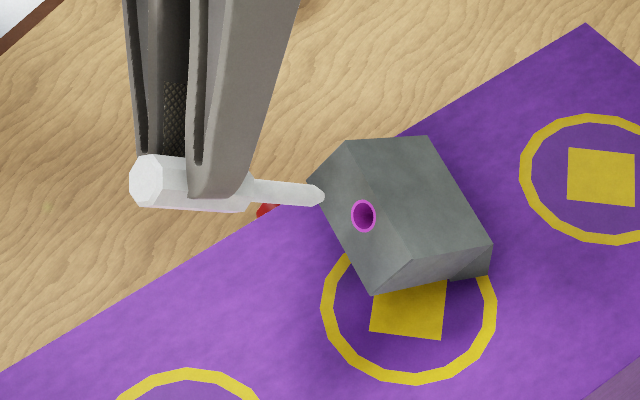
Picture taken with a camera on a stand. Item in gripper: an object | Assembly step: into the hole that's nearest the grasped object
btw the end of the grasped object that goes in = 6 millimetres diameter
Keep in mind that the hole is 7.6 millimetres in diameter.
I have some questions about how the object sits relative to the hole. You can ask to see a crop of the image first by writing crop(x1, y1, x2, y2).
crop(210, 110, 410, 310)
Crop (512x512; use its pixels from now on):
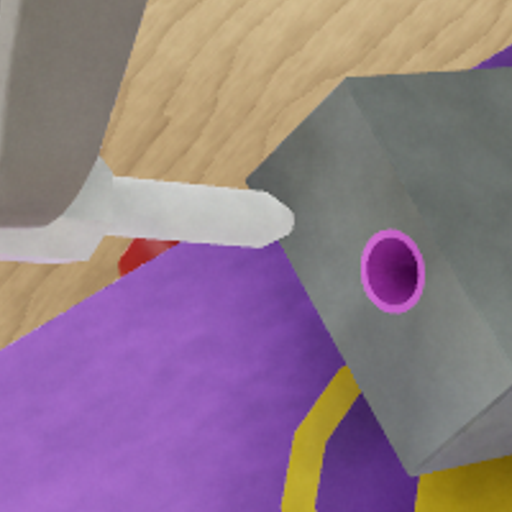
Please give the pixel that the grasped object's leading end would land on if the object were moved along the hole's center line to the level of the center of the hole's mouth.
(368, 212)
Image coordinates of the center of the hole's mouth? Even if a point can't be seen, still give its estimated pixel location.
(392, 271)
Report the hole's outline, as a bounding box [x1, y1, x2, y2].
[366, 237, 418, 305]
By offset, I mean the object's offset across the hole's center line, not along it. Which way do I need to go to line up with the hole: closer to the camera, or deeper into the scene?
Closer to the camera.
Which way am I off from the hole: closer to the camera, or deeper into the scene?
Deeper into the scene.
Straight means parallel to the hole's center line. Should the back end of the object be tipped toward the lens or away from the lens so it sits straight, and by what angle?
Away from the lens, 2.1°
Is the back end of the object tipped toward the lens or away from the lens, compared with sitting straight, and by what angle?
Toward the lens, 2.1°
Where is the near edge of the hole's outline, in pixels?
(418, 268)
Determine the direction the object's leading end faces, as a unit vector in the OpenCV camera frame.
[0.66, 0.06, 0.75]
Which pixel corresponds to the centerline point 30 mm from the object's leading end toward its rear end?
(85, 203)
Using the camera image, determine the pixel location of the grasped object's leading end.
(284, 221)
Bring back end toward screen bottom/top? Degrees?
Toward screen bottom, 7.8°
